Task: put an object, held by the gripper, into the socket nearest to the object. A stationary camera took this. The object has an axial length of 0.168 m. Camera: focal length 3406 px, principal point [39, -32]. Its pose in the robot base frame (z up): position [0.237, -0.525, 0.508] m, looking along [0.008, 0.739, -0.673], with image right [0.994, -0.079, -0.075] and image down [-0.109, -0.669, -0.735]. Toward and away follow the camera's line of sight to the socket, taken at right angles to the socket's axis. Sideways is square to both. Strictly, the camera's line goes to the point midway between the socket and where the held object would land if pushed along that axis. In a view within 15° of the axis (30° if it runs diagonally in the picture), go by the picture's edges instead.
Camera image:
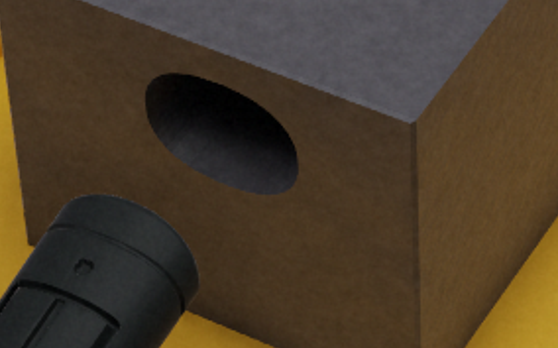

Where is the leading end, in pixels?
[141, 234]
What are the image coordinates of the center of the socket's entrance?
[220, 134]
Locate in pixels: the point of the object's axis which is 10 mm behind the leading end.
[96, 298]
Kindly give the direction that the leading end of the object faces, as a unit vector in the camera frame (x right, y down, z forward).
[0.52, -0.69, 0.50]
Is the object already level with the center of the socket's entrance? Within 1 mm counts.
No
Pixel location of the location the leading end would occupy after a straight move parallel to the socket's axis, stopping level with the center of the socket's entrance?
[236, 117]
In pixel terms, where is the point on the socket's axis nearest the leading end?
[126, 250]
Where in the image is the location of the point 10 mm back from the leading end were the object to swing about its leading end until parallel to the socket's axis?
[95, 290]
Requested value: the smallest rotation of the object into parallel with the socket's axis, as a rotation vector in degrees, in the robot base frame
[-6, 4, 0]
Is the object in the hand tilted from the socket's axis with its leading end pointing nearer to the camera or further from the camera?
Nearer
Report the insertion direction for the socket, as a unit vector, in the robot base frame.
[0.61, 0.79, 0.00]
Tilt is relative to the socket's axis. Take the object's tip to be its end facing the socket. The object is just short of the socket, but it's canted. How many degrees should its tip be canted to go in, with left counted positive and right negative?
-3.9°
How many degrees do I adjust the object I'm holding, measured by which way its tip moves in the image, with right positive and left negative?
3.9°
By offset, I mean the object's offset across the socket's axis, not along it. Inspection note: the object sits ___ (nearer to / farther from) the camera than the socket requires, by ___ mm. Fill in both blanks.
Nearer to, 5 mm
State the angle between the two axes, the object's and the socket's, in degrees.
7.3°
